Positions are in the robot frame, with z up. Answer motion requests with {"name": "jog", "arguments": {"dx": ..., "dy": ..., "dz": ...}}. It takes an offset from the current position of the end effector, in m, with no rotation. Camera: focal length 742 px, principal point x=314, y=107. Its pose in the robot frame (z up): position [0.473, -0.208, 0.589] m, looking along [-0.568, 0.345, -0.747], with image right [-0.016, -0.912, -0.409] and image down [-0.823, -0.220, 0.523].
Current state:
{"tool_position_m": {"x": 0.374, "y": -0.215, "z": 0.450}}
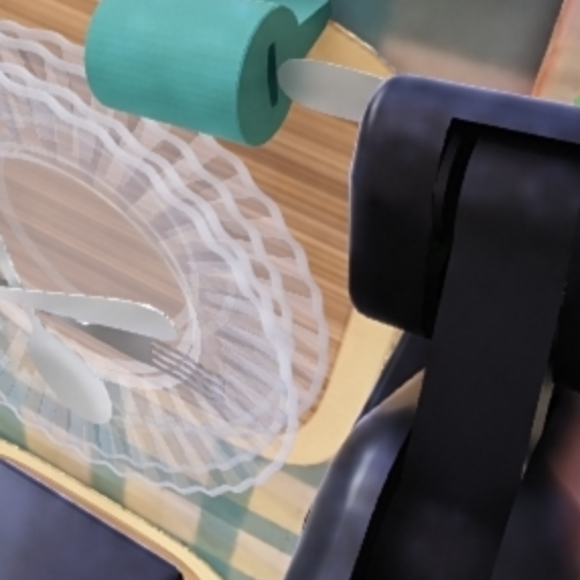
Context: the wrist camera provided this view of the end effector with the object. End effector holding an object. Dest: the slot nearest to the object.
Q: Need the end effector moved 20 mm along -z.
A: {"name": "jog", "arguments": {"dx": 0.000, "dy": 0.000, "dz": -0.020}}
